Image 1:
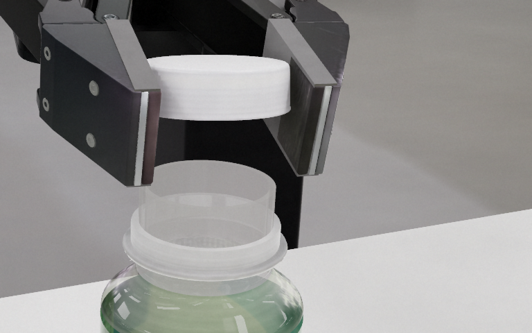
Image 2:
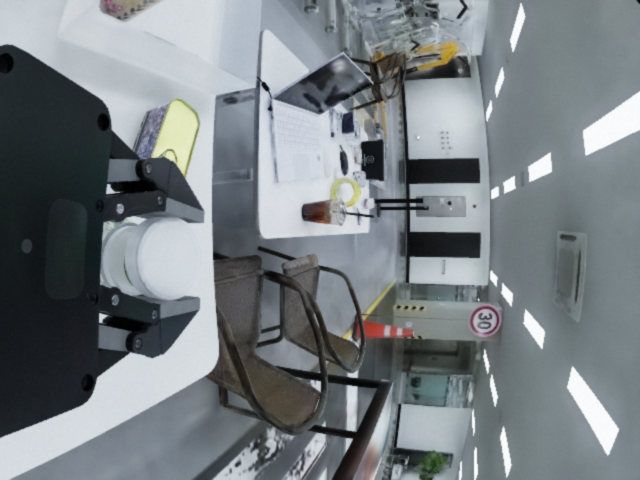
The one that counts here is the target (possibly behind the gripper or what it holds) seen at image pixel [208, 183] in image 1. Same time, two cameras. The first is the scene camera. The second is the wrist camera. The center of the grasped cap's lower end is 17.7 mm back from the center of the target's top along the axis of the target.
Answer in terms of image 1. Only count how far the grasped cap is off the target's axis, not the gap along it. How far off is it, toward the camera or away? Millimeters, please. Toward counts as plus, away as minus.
-7.1 mm

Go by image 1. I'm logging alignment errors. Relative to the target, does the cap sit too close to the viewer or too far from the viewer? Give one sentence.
It sits too far from the viewer.

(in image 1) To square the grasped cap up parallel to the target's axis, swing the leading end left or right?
left

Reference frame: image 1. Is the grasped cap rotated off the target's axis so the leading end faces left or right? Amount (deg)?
2° right

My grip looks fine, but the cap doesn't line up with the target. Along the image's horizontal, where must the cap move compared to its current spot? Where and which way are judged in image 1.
To the left of it.

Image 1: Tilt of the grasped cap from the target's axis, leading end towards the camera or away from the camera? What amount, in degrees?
8° towards

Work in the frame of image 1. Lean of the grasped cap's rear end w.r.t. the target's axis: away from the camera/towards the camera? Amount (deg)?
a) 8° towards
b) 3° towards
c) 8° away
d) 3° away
c
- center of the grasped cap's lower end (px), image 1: [213, 108]
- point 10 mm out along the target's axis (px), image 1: [209, 145]
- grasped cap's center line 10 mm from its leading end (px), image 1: [213, 69]
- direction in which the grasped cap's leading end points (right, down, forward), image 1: [-0.01, 0.98, 0.20]
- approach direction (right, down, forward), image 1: [-0.06, 0.94, 0.34]
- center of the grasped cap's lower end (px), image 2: [159, 257]
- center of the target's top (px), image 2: [147, 262]
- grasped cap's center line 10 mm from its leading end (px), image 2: [170, 258]
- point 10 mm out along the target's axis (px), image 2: [158, 263]
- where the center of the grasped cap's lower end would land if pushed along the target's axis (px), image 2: [138, 256]
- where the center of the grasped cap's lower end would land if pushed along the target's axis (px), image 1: [210, 173]
